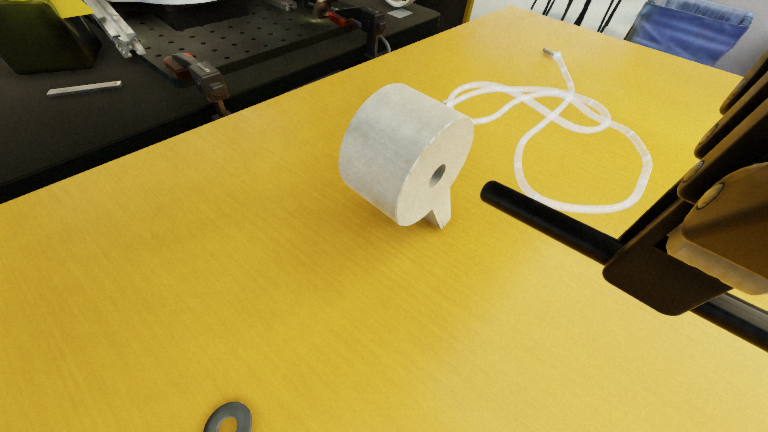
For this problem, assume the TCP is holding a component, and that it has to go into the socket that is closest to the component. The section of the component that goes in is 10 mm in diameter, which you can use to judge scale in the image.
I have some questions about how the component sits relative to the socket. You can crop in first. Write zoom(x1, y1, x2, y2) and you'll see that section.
zoom(410, 90, 590, 270)
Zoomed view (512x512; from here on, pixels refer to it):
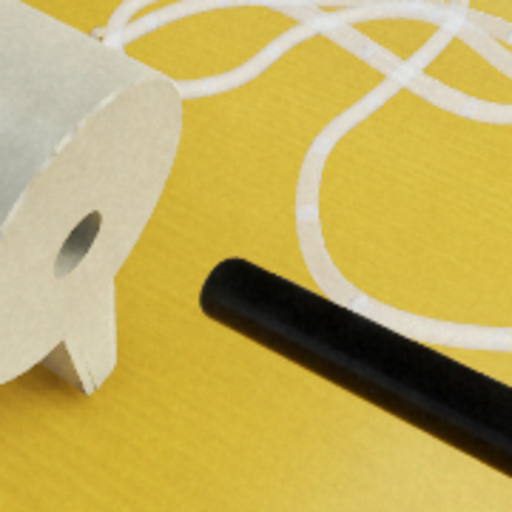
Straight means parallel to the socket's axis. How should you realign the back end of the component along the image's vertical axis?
Tilt it down
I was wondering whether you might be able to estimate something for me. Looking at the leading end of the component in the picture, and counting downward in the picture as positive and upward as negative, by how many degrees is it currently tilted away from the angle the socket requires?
+4.0°
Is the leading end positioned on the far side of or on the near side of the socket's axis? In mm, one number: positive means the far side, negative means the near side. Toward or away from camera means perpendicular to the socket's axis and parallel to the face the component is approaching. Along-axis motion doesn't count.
-6
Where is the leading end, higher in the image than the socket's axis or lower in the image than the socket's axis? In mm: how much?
higher, 6 mm
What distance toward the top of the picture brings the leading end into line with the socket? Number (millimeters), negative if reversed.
-6
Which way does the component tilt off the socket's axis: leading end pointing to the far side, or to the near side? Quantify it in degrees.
far side, 4.9 degrees
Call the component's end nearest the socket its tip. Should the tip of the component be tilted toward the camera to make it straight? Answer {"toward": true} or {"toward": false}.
{"toward": true}
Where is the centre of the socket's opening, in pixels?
(77, 245)
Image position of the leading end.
(209, 280)
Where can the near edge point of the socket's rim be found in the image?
(65, 238)
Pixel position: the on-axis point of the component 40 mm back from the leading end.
(491, 423)
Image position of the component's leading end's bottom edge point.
(193, 307)
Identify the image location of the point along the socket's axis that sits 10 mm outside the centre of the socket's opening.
(126, 276)
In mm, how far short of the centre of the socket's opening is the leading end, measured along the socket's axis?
23 mm
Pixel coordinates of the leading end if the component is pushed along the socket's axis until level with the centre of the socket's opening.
(87, 206)
